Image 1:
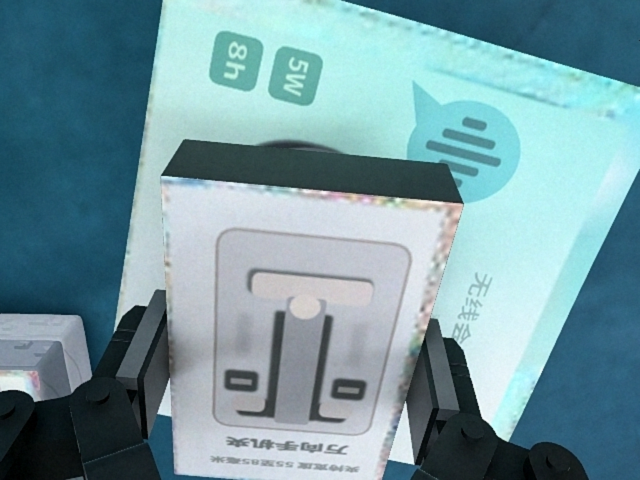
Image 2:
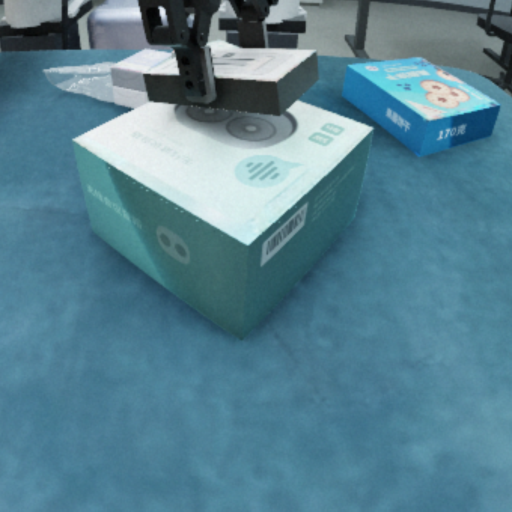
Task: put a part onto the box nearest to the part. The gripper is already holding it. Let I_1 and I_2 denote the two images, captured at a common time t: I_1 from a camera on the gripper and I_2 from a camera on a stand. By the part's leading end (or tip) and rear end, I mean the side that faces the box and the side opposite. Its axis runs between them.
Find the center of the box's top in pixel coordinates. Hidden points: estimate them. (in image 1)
(357, 266)
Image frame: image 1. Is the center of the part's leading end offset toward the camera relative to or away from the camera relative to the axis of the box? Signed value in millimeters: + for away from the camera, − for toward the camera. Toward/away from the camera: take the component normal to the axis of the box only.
4.2
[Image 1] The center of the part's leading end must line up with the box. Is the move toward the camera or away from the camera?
Toward
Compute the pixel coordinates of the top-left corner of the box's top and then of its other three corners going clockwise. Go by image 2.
(70, 139), (214, 71), (375, 127), (249, 247)
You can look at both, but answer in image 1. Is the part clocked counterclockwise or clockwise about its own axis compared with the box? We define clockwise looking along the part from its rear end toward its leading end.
Counterclockwise
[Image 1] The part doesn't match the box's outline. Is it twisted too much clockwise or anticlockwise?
anticlockwise
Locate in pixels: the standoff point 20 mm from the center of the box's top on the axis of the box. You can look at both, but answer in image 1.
(362, 292)
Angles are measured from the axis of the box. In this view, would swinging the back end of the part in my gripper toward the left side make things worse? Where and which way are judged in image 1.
Yes
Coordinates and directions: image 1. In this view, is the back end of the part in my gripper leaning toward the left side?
Yes
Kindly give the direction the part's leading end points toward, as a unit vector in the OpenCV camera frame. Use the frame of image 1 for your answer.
[0.03, -0.53, 0.85]
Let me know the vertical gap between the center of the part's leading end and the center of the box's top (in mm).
23.7
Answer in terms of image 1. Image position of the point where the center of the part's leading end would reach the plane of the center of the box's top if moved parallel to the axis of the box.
(300, 279)
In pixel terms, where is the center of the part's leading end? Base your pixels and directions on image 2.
(232, 90)
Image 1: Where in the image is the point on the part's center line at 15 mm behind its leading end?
(295, 344)
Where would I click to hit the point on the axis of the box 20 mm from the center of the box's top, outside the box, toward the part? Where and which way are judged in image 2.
(227, 107)
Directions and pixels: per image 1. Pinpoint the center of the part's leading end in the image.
(298, 311)
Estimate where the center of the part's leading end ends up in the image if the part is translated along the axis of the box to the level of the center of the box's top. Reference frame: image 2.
(232, 118)
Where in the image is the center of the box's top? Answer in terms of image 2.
(227, 132)
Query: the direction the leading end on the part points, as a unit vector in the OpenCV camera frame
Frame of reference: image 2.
[0.14, 0.88, 0.45]
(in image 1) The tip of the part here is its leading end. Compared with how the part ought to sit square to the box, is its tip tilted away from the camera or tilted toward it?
Toward it
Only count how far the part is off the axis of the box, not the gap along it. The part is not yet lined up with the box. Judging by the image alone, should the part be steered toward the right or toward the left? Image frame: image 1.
Toward the right
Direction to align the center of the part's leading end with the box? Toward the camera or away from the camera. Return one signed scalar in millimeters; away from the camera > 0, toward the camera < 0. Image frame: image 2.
-20.7
